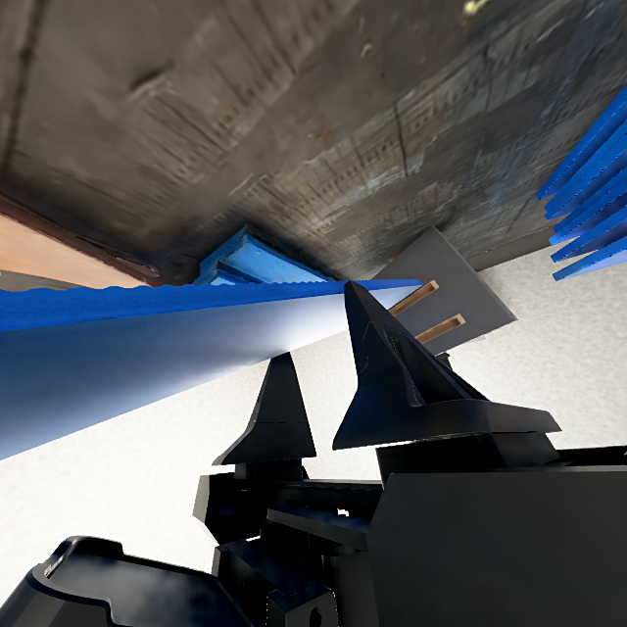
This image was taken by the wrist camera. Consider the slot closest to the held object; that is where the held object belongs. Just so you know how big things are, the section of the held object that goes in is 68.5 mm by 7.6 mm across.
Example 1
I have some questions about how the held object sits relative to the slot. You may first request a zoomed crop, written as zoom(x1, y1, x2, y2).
zoom(150, 170, 480, 500)
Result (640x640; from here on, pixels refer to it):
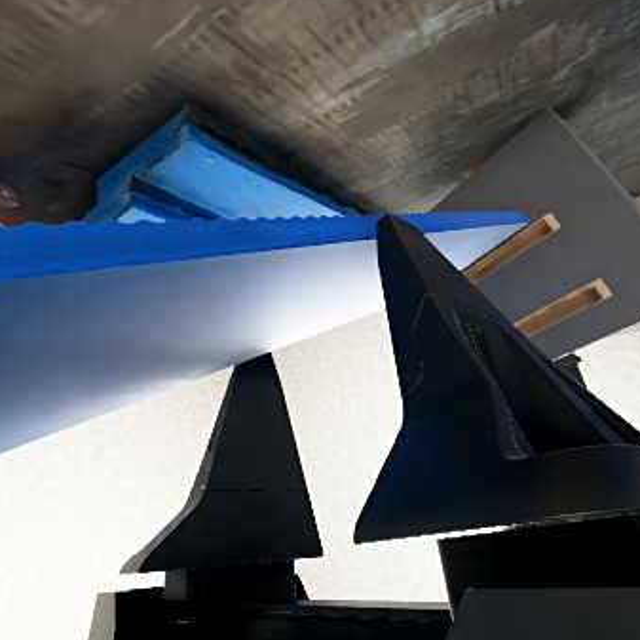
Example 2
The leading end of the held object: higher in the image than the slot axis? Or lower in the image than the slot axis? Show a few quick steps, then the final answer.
Leading end at (473, 253), slot at (496, 259)
Gap along the axis ≈ 29.2 mm
Pushed straight in, it lands at (496, 256)
Its miss has a component of 3.2 px up in the image
Scale that way ≈ 1.62 px/mm
Offset = 3.2 / 1.62 = 2.0 mm
So: Higher
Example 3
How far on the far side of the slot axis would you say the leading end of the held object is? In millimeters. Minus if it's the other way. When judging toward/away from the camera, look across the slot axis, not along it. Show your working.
Leading end at (473, 253), slot at (496, 259)
Gap along the axis ≈ 29.2 mm
Pushed straight in, it lands at (496, 256)
Its miss has a component of 0.4 px away from the camera
Scale that way ≈ 1.59 px/mm
Offset = 0.4 / 1.59 = 0.3 mm
So: +0.3
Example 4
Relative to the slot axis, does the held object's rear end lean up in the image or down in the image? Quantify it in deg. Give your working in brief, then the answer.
Leading end at (473, 253)
50 mm back along its center line: (433, 264)
If it were straight, that would be at (422, 248)
The difference has a component of 14.5 px down in the image
At about 2.06 px/mm, that's 14.5 / 2.06 = 7.0 mm
Its rear end leans asin(7.0 / 50) = 8° that way, so its leading end points up in the image
So: 8° down
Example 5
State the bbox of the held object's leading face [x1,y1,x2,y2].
[426, 210, 529, 289]
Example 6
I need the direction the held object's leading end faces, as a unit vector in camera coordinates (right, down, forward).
[0.68, -0.15, 0.72]
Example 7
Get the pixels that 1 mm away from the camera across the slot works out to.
1.6
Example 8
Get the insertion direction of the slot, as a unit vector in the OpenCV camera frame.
[0.75, 0.01, 0.66]
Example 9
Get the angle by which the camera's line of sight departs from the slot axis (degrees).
25
